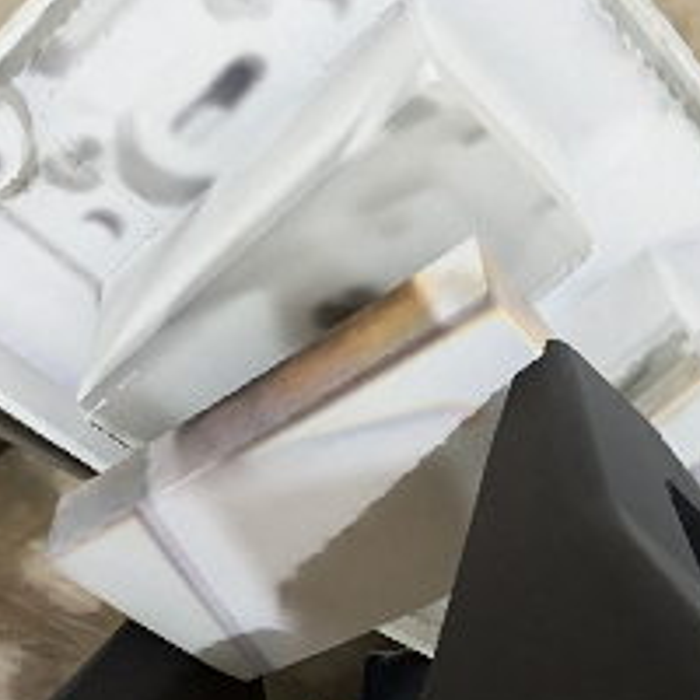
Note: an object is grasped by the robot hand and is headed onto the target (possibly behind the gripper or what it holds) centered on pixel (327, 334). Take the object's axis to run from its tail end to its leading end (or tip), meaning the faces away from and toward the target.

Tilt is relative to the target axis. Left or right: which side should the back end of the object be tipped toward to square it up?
Right

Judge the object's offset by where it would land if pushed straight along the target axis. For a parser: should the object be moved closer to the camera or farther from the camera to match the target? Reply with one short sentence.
It should be moved closer to the camera.

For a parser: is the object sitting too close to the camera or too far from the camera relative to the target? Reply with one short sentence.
It is too far from the camera.

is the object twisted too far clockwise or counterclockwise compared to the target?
clockwise

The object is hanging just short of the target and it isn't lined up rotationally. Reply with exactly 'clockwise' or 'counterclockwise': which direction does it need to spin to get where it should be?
counterclockwise

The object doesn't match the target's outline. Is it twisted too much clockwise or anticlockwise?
clockwise

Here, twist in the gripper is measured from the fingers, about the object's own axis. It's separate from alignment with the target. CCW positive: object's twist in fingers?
-6°

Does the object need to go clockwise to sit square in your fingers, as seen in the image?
No
